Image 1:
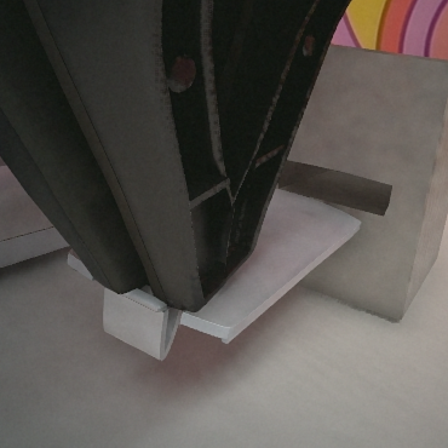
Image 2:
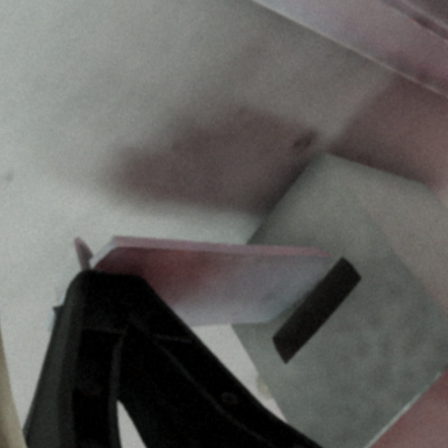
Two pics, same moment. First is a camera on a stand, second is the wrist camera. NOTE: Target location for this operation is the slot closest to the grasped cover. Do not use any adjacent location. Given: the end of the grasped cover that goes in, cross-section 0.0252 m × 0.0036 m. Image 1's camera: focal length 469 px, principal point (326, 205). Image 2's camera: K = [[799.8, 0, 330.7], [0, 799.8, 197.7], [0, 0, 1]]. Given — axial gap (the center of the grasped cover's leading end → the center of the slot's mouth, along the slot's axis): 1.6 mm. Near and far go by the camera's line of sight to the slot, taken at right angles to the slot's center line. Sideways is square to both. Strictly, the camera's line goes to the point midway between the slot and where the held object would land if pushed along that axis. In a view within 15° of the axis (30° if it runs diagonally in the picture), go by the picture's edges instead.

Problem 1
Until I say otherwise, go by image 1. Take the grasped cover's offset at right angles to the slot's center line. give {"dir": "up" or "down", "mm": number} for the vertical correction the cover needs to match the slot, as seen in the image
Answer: {"dir": "up", "mm": 2.8}
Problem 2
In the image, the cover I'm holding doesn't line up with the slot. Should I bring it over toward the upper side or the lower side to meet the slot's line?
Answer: upper
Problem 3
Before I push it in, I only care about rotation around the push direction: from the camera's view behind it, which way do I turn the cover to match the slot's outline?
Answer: Counterclockwise
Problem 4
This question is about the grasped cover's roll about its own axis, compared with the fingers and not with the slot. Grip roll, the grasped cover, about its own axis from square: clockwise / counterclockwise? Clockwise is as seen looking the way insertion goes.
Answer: clockwise
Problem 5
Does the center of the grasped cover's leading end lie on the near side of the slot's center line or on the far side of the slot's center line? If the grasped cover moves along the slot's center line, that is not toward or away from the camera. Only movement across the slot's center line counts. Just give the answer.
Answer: far side
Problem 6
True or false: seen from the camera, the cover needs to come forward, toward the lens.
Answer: True
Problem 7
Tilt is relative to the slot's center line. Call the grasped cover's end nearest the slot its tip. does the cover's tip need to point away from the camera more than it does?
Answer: no
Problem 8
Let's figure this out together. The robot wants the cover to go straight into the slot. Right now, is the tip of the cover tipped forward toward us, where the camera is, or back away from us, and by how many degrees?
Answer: Back away from us, 4 degrees.
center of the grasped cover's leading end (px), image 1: (316, 205)
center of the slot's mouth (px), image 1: (331, 186)
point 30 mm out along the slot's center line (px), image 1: (269, 213)
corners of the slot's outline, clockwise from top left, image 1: (279, 157), (393, 183), (386, 217), (275, 188)
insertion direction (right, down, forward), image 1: [0.39, -0.20, 0.90]
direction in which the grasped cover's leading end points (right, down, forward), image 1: [0.33, -0.18, 0.93]
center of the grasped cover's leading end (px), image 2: (305, 287)
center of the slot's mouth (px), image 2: (314, 311)
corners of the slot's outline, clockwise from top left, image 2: (344, 254), (362, 279), (286, 366), (270, 339)
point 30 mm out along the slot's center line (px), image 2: (221, 304)
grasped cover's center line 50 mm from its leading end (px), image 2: (128, 285)
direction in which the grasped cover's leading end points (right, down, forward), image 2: [0.63, 0.09, 0.77]
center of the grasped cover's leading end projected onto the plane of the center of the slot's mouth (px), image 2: (309, 287)
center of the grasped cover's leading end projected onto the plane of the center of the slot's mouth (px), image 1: (319, 204)
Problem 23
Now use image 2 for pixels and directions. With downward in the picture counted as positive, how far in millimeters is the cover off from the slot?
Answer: -5.3 mm
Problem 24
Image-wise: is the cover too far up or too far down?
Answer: Too far up
